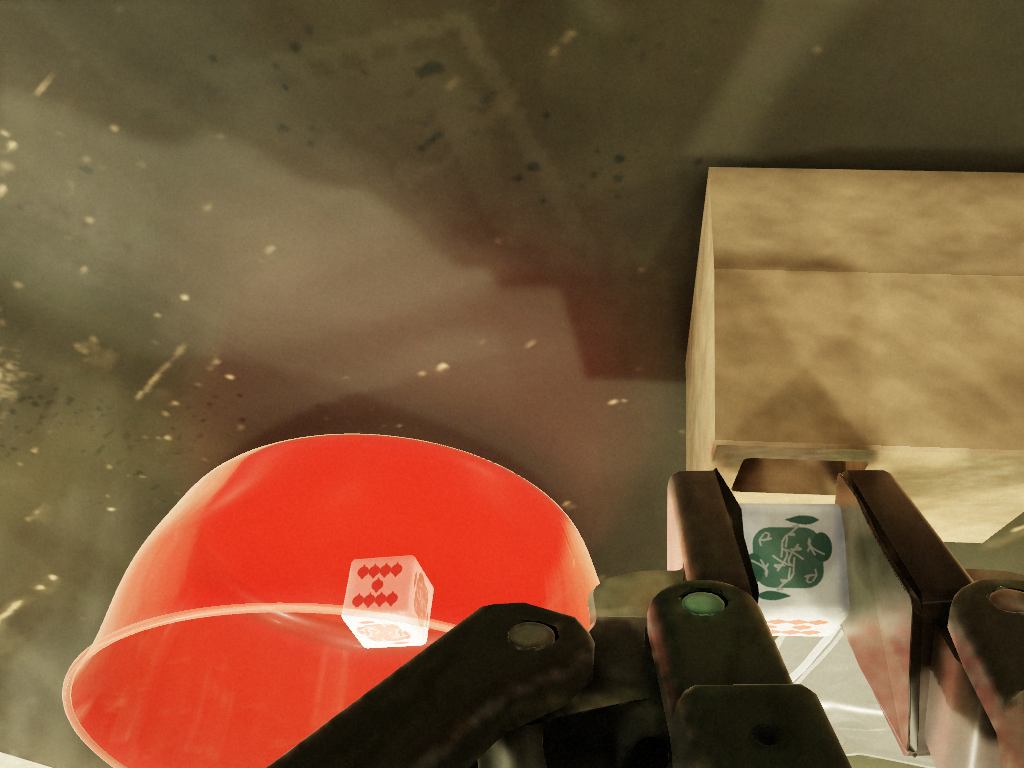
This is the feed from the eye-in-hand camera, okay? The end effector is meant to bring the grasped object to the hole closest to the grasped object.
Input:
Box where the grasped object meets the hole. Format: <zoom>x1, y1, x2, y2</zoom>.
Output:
<zoom>590, 340, 950, 700</zoom>
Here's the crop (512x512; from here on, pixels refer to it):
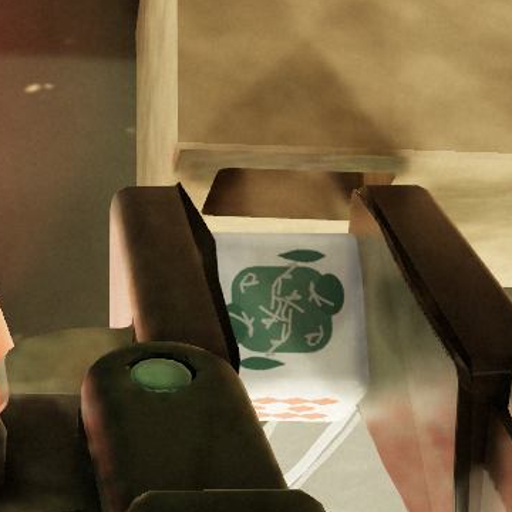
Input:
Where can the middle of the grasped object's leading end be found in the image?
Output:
(267,251)
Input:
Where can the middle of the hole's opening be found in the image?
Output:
(294,195)
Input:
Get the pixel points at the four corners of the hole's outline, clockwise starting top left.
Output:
(219,167), (399,173), (362,221), (199,215)
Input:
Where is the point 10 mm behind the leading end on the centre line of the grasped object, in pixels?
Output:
(272,349)
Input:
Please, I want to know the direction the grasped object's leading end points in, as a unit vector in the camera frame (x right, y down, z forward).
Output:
[0.03, -0.93, 0.37]
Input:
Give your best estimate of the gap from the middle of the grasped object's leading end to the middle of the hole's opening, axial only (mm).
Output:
6.6
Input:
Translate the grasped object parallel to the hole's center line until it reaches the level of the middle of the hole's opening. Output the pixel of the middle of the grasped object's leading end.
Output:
(266,188)
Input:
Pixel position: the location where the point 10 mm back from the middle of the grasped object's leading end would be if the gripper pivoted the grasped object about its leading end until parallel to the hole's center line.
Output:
(270,349)
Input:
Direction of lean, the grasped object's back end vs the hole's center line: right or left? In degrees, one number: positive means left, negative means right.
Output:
-1
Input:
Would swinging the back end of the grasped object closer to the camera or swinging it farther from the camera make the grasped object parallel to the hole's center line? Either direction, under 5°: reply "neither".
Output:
neither
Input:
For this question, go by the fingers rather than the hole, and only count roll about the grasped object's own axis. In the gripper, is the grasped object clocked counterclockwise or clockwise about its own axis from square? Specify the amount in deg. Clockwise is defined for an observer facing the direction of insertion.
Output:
4° counterclockwise
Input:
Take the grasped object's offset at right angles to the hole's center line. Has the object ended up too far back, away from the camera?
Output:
No
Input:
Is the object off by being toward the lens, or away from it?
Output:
Toward the lens, 2.6 mm.
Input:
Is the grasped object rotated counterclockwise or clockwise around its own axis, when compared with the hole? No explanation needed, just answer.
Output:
Counterclockwise
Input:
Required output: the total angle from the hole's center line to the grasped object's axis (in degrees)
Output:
2
